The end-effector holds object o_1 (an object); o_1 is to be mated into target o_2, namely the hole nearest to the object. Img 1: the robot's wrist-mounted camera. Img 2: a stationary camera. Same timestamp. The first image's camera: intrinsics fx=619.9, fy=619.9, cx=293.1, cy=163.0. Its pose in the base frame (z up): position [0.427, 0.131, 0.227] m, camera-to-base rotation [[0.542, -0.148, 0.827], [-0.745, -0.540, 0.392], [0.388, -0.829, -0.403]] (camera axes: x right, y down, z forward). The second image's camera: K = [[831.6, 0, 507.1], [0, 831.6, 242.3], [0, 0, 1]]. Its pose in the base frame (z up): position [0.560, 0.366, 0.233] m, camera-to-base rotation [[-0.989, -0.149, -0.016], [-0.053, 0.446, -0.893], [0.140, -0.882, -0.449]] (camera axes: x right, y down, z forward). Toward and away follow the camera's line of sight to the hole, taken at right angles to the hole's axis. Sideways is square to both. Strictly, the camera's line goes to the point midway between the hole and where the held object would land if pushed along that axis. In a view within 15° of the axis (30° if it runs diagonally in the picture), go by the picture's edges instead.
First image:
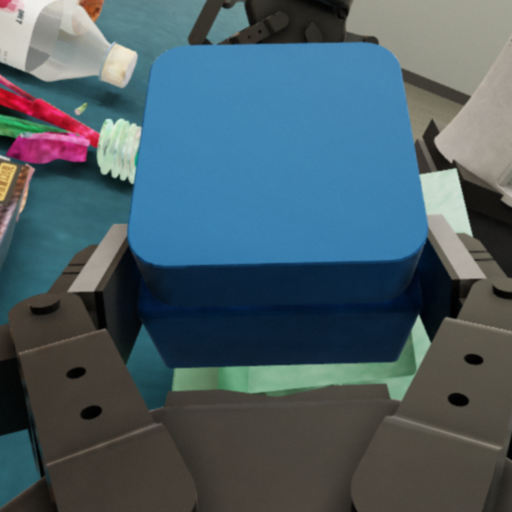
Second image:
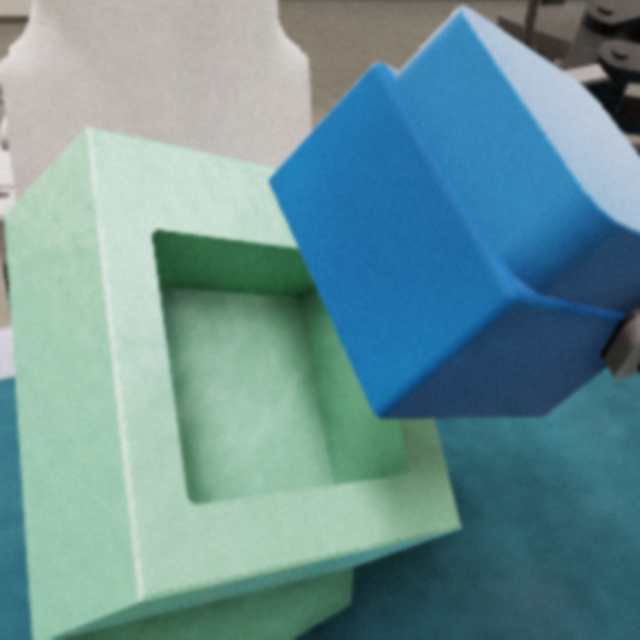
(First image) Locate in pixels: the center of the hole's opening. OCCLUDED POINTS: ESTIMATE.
(311, 294)

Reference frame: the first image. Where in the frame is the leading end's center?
(280, 258)

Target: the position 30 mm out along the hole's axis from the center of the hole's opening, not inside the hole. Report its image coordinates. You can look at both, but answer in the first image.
(289, 250)

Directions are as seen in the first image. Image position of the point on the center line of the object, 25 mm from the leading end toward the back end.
(279, 217)

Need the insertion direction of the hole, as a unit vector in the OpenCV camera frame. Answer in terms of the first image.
[0.25, 0.63, 0.74]

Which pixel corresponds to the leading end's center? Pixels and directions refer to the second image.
(414, 303)

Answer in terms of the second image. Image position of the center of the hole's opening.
(289, 359)

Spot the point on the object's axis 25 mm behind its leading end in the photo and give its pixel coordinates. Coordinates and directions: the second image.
(484, 239)

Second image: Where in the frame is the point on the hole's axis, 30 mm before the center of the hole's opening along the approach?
(362, 315)

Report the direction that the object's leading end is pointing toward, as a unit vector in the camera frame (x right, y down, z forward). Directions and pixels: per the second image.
[-0.70, 0.63, 0.34]

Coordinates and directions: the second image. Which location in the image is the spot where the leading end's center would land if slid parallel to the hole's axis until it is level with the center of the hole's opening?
(315, 360)

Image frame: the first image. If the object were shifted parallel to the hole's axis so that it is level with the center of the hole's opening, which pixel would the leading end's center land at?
(310, 315)

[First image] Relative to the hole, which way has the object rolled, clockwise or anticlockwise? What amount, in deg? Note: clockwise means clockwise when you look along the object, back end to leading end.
0°

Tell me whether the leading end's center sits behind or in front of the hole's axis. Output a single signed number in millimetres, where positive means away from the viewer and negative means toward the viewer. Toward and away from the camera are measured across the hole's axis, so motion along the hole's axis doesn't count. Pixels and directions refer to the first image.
-7.7

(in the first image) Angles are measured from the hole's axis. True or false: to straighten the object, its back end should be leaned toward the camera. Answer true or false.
false

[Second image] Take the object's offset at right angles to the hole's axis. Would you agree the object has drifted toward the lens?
No

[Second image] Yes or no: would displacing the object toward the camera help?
Yes

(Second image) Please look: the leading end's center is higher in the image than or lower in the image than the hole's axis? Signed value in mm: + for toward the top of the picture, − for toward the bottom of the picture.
-3.9

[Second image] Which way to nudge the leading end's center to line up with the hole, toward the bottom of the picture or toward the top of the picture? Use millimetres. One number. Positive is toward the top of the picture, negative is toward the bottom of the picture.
3.9
